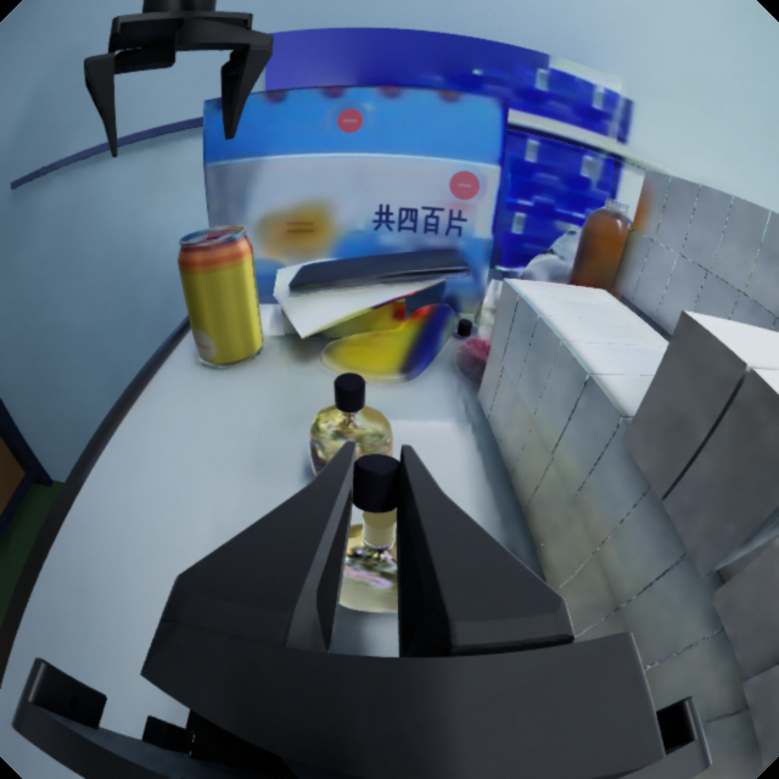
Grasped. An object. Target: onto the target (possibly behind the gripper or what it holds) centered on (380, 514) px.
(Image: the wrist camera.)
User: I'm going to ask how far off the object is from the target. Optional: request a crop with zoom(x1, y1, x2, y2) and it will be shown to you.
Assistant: zoom(300, 450, 430, 580)
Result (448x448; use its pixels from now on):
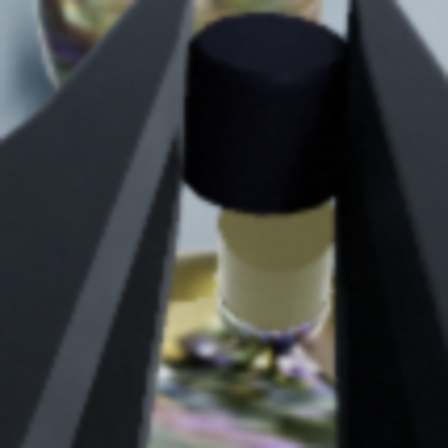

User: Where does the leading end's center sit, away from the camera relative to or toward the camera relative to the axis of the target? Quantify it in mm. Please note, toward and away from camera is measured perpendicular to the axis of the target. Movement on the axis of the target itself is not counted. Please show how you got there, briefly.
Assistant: Leading end at [262, 177], target at [277, 221]
Gap along the axis ≈ 6.7 mm
Pushed straight on, it lands at [260, 217]
Its miss has a component of 3.7 px away from the camera
Scale that way ≈ 8.5 px/mm
Offset = 3.7 / 8.5 = 0.4 mm
So: Away, 0.4 mm

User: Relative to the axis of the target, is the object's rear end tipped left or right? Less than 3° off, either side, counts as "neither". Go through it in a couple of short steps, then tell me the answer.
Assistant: Leading end at [262, 177]
10 mm back along its center line: [268, 82]
If it were straight, that would be at [264, 111]
The difference has a component of 2.5 px right
At about 11.37 px/mm, that's 2.5 / 11.37 = 0.2 mm
Its rear end leans asin(0.2 / 10) = 1° that way, so its leading end points left
So: neither

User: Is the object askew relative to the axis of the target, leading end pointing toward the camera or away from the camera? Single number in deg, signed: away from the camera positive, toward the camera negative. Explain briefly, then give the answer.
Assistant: Leading end at [262, 177]
10 mm back along its center line: [268, 82]
If it were straight, that would be at [264, 111]
The difference has a component of 35.9 px away from the camera
At about 8.74 px/mm, that's 35.9 / 8.74 = 4.1 mm
Its rear end leans asin(4.1 / 10) = 24° that way, so its leading end points toward the camera
So: -24

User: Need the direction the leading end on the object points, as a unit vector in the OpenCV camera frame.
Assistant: [-0.07, 0.97, 0.22]

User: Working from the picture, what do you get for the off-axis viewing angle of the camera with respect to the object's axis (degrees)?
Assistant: 60°

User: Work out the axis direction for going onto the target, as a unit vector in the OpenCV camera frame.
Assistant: [-0.05, 0.80, 0.60]

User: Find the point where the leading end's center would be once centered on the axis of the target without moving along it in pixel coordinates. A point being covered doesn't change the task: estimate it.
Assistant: [280, 182]

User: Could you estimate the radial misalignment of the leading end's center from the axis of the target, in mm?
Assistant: 1.7 mm

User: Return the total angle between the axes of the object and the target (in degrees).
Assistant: 24°
